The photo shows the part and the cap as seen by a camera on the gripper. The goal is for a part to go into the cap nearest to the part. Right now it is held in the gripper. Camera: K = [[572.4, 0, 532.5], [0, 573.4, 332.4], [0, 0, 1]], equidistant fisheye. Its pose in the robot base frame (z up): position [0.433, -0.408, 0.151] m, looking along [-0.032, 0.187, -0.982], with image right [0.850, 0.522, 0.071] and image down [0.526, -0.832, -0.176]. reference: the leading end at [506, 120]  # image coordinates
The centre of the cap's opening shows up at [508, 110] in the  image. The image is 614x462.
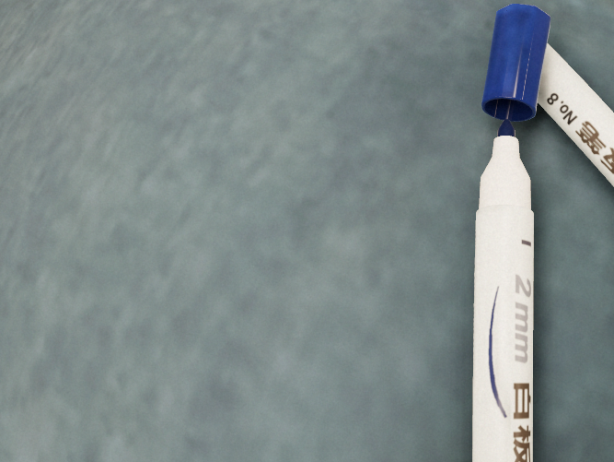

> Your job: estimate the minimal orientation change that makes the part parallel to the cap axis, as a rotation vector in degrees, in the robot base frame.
[1, 1, -7]

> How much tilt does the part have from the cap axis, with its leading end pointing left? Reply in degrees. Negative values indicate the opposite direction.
7

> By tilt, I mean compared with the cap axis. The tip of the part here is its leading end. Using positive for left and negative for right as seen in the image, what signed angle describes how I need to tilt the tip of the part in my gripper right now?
-7°

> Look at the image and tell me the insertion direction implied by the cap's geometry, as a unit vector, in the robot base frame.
[-0.42, 0.90, 0.11]

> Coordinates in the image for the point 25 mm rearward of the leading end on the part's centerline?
[504, 209]

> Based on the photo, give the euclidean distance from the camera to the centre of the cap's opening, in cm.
15.6 cm

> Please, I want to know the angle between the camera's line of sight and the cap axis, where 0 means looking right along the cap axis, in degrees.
64

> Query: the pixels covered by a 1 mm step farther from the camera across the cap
1.6

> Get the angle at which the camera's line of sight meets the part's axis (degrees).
64

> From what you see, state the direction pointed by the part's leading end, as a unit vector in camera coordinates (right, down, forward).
[0.00, -1.00, 0.08]

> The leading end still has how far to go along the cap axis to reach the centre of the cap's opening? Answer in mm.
3 mm

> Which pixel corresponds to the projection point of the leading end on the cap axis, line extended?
[506, 120]

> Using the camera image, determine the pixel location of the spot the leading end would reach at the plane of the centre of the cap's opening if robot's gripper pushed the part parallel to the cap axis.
[508, 110]

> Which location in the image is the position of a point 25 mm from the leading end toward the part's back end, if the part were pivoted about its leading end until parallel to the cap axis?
[493, 208]
